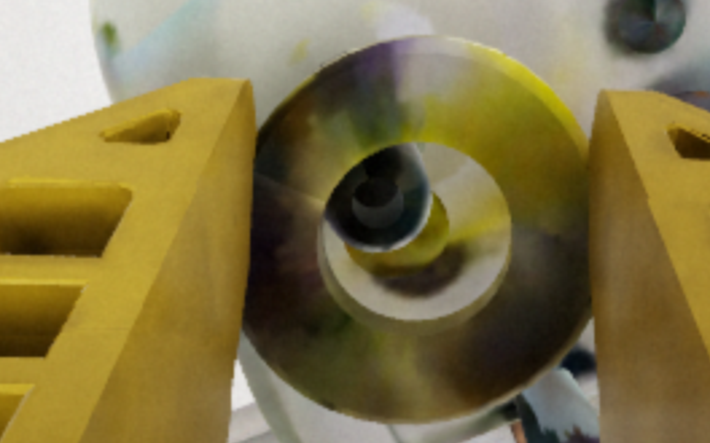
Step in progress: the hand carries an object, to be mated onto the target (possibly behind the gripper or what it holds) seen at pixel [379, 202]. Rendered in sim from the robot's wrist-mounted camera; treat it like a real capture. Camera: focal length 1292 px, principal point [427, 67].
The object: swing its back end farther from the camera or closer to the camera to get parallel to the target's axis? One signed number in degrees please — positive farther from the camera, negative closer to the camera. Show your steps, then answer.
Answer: Leading end at [413, 225]
10 mm back along its center line: [411, 252]
If it were straight, that would be at [424, 266]
The difference has a component of 17.2 px closer to the camera
At about 10.55 px/mm, that's 17.2 / 10.55 = 1.6 mm
Its back end leans asin(1.6 / 10) = 9° that way, so its leading end points farther from the camera
Answer: 9
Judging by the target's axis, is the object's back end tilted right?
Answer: No
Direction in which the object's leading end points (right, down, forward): [0.01, -0.11, 0.99]
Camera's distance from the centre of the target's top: 13.1 cm
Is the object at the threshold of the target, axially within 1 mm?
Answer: No
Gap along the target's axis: 7.6 mm
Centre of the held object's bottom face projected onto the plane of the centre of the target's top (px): [405, 197]
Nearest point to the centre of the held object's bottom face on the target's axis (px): [385, 230]
